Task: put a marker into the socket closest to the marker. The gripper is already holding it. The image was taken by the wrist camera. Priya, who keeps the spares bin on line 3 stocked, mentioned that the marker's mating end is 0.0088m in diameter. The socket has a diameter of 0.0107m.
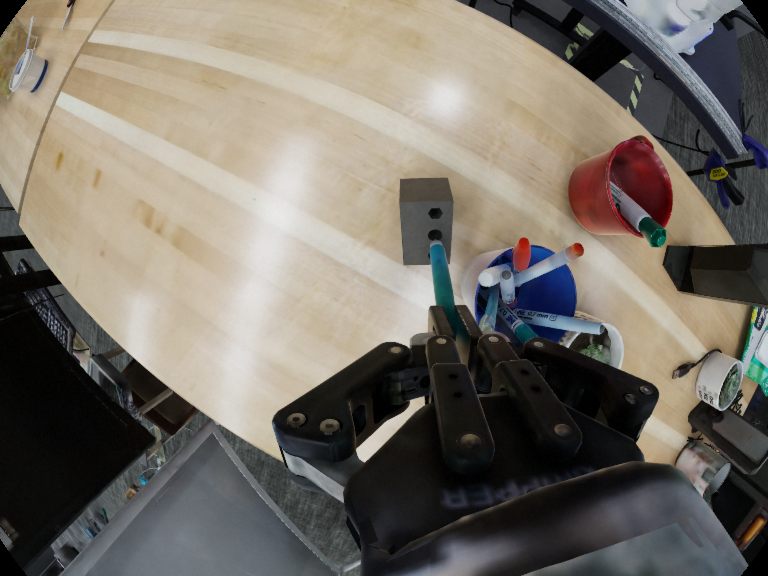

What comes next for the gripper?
Tilt the marker's back end 6.9° to the far side, pivoting on its leading end. Shift the marker 0.003 m to the near side. Then guide it straight in.
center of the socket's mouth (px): (435, 235)
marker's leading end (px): (435, 239)
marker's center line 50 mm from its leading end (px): (442, 281)
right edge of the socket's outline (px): (442, 234)
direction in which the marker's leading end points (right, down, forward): [0.05, -0.63, 0.78]
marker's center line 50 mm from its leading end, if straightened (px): (440, 289)
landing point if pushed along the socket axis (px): (435, 238)
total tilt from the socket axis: 7.1°
